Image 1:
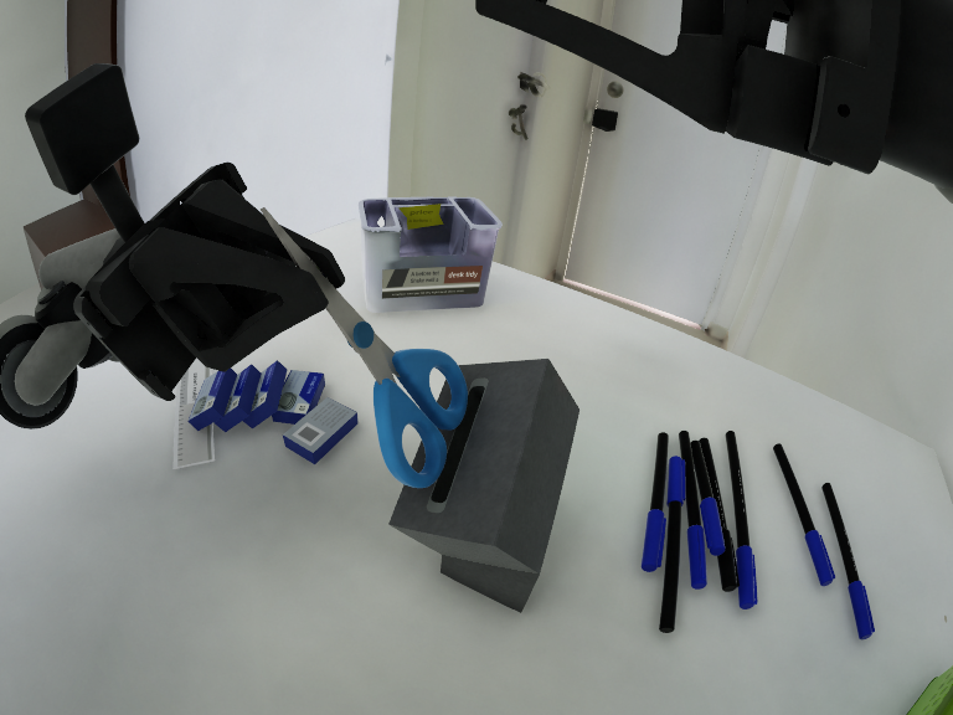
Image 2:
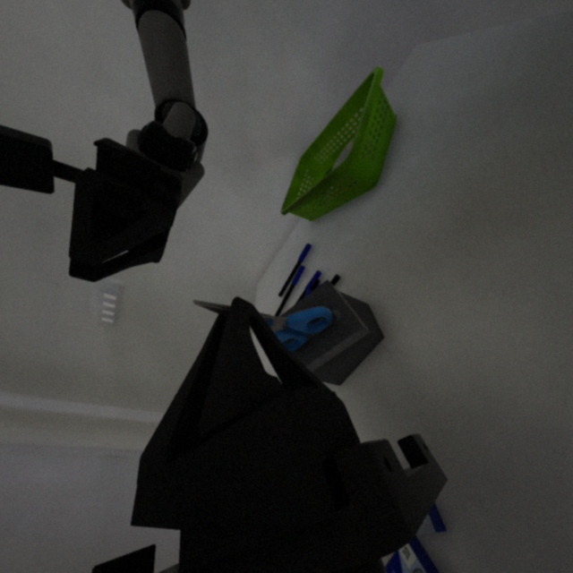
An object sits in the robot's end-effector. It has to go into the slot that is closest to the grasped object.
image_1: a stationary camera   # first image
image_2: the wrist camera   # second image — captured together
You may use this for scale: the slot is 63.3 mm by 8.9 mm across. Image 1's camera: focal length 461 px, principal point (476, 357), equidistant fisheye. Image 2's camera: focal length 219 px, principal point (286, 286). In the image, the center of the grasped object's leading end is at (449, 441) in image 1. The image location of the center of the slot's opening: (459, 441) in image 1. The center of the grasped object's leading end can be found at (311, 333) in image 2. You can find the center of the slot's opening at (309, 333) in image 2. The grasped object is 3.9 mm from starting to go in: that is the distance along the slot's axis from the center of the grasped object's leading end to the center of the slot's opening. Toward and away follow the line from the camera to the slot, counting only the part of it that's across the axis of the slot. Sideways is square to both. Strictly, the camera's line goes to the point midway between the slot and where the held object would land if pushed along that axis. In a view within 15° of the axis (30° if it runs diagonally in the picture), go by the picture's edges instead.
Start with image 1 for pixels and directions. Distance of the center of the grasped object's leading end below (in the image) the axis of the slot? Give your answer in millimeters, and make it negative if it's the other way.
3.4
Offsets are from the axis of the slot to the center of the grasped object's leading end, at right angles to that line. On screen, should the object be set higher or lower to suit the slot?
higher
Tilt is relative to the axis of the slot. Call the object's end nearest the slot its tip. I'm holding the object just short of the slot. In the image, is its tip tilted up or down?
Down
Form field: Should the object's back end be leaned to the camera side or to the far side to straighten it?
The back end should be leaned 1.6° to the far side.
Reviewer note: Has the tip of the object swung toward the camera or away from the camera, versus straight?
The tip has swung 1.6° away from the camera.
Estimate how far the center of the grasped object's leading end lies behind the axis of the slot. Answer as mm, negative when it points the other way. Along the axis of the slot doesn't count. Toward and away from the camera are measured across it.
0.7
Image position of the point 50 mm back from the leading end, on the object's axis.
(392, 374)
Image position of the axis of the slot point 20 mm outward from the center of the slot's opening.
(436, 419)
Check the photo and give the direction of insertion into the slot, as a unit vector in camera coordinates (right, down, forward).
[0.48, 0.61, 0.64]
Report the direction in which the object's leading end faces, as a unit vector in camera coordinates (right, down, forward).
[0.41, 0.65, 0.64]
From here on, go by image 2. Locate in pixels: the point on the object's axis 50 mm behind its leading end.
(283, 326)
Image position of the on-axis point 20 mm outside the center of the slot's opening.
(301, 331)
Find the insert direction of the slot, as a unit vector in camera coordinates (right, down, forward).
[0.46, 0.28, 0.84]
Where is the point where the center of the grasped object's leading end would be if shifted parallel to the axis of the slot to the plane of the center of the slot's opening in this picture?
(312, 334)
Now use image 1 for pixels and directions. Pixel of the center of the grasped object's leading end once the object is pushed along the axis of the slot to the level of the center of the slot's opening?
(453, 445)
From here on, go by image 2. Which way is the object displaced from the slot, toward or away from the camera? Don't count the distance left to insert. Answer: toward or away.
toward
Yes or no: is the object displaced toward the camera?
Yes
